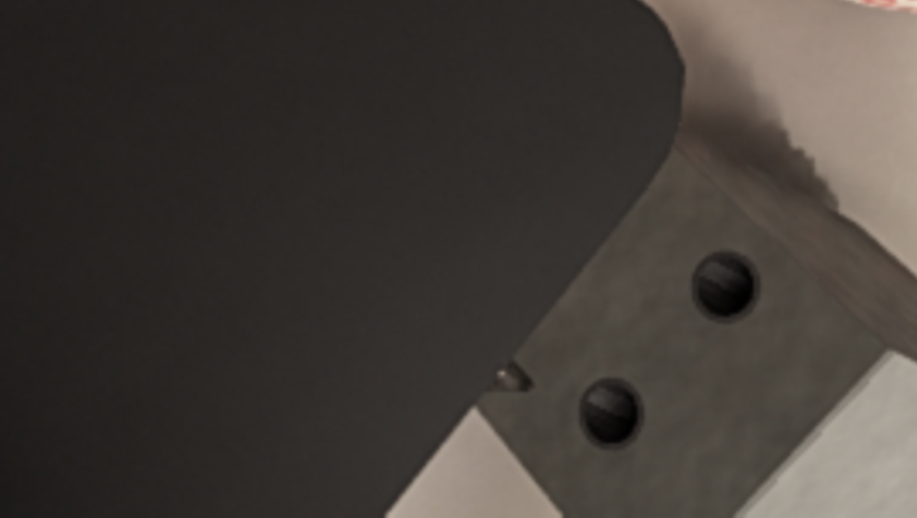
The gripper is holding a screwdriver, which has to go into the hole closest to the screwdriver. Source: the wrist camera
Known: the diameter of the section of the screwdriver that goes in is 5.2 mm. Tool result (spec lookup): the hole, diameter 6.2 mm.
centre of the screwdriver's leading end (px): x=528, y=384
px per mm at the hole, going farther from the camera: 8.9
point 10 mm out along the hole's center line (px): x=550, y=385
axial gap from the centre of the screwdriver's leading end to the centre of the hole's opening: 12.9 mm
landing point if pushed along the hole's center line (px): x=607, y=420
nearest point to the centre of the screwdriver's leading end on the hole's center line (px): x=532, y=377

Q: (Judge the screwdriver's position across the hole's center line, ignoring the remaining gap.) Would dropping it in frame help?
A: No

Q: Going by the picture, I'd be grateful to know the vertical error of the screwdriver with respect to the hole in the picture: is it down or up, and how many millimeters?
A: Down, 0.8 mm

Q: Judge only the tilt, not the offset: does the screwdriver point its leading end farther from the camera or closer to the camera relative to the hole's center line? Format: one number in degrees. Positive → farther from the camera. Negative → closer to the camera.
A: 0
